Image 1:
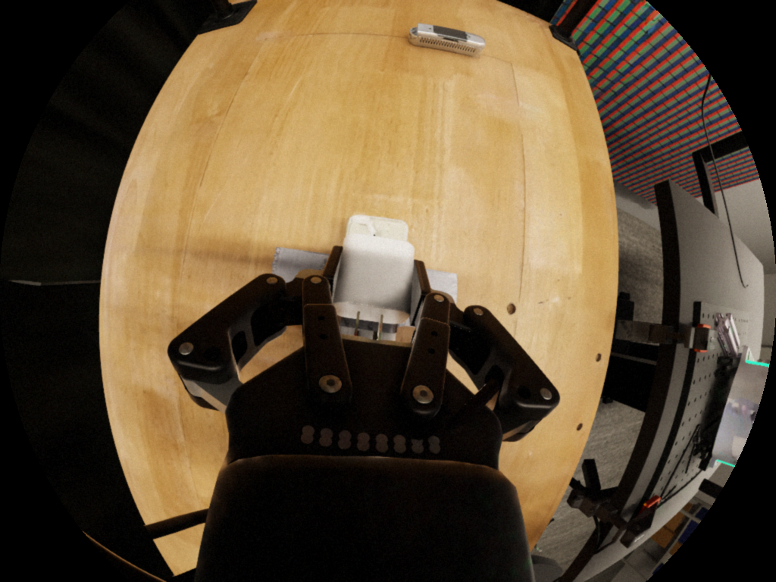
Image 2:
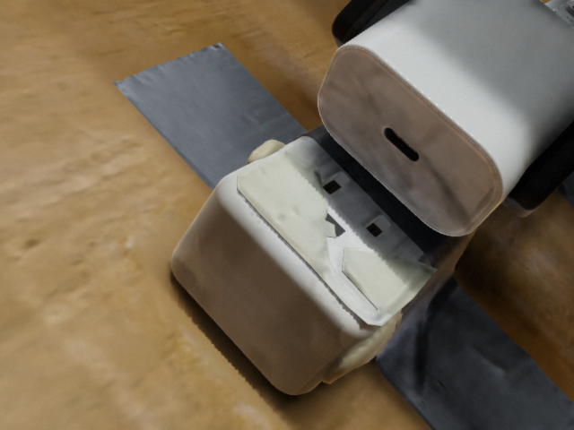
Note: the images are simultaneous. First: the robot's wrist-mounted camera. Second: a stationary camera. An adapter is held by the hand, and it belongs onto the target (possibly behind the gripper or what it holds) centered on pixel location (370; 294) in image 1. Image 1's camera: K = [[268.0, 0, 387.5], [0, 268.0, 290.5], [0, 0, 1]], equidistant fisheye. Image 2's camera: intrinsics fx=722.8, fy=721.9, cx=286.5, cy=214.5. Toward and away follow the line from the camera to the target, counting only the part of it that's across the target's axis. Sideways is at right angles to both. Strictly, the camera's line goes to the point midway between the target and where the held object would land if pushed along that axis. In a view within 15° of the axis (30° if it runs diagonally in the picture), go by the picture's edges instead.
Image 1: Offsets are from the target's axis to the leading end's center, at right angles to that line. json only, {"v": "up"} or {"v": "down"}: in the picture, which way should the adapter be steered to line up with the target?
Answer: {"v": "down"}
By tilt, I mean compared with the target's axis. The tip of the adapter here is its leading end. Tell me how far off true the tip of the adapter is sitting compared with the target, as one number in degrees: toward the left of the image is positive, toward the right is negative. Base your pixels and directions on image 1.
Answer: 6°
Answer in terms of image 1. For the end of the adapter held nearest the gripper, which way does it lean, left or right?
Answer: right
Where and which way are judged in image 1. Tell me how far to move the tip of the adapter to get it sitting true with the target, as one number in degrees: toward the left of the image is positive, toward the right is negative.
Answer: -6°
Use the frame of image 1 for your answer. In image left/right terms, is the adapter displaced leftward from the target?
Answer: No
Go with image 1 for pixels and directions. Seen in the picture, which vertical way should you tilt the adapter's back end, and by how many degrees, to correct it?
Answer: Down, 20°
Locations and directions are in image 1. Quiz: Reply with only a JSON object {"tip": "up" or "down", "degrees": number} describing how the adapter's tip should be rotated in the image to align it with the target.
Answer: {"tip": "up", "degrees": 20}
